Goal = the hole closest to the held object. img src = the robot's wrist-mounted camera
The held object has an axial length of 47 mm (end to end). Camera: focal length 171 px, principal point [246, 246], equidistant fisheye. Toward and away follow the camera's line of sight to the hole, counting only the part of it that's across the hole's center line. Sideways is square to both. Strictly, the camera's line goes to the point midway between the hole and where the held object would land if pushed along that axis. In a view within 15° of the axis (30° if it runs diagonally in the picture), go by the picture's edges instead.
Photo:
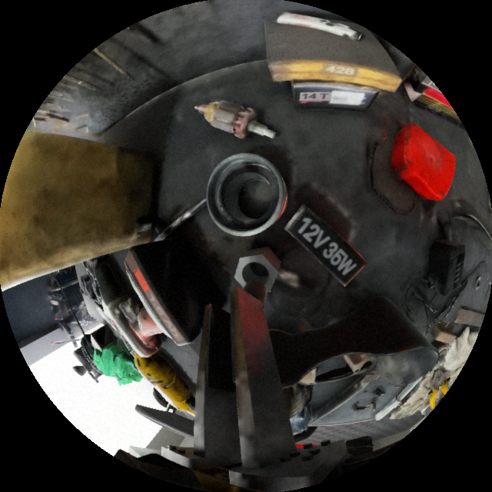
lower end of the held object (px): [255, 291]
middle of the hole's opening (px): [255, 275]
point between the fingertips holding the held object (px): [233, 306]
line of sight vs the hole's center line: 24°
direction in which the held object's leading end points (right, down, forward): [0.24, -0.27, 0.93]
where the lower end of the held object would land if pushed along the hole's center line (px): [258, 285]
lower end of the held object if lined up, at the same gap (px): [251, 280]
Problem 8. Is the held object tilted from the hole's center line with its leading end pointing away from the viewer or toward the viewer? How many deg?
toward, 3°
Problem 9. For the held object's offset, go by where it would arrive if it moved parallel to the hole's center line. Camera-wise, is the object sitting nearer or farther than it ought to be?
farther
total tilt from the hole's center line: 6°
